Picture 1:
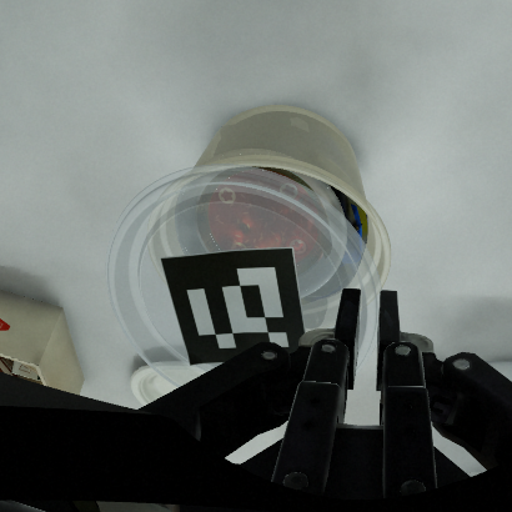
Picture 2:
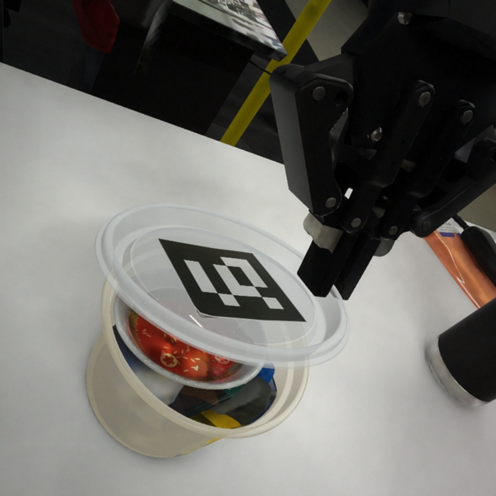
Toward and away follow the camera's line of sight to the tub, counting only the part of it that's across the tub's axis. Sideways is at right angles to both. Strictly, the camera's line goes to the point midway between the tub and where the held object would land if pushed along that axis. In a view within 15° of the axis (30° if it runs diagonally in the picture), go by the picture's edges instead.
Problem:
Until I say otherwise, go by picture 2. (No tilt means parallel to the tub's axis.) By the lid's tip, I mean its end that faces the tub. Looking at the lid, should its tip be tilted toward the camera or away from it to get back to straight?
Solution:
away
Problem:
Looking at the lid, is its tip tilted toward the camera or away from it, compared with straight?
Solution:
toward
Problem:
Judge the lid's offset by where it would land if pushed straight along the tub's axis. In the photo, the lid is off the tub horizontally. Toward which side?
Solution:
The left side
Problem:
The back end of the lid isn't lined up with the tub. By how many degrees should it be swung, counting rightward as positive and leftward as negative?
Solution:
+15°
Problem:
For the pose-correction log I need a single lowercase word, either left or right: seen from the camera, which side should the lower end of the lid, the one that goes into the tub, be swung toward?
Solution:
left
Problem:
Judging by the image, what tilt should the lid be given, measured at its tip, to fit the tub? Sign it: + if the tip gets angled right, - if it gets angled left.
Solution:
-15°
